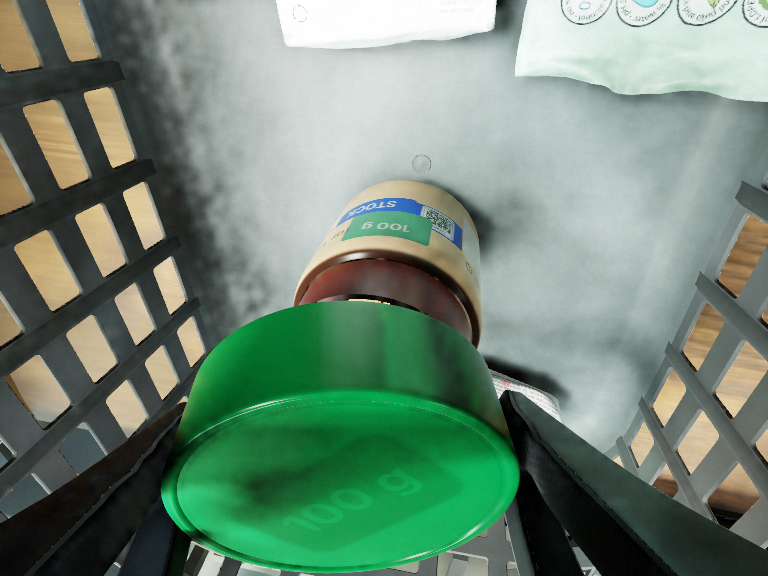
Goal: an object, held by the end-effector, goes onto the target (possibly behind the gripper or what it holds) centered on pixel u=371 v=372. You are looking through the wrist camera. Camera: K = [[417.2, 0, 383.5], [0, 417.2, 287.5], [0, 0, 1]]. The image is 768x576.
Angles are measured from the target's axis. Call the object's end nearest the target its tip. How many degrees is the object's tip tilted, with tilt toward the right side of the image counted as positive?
-14°
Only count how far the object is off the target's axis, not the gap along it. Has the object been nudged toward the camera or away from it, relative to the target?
Toward it
